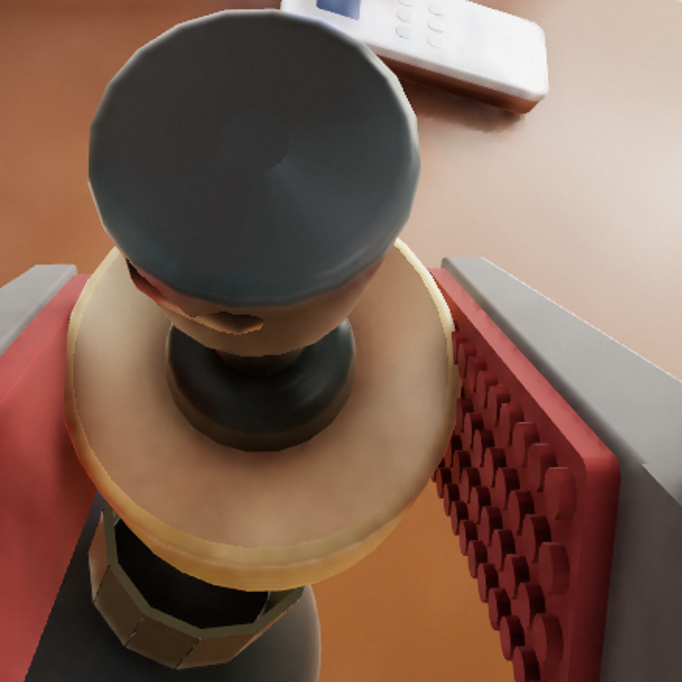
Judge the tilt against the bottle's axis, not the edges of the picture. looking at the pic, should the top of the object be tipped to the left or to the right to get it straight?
right

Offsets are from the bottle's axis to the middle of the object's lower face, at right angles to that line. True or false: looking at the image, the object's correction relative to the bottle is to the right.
True

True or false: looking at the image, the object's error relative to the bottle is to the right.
False

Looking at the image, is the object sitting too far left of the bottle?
Yes

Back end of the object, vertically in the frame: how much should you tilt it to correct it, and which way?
11°, up

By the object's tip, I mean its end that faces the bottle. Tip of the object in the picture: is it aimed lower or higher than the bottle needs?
higher

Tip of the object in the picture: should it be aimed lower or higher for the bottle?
lower
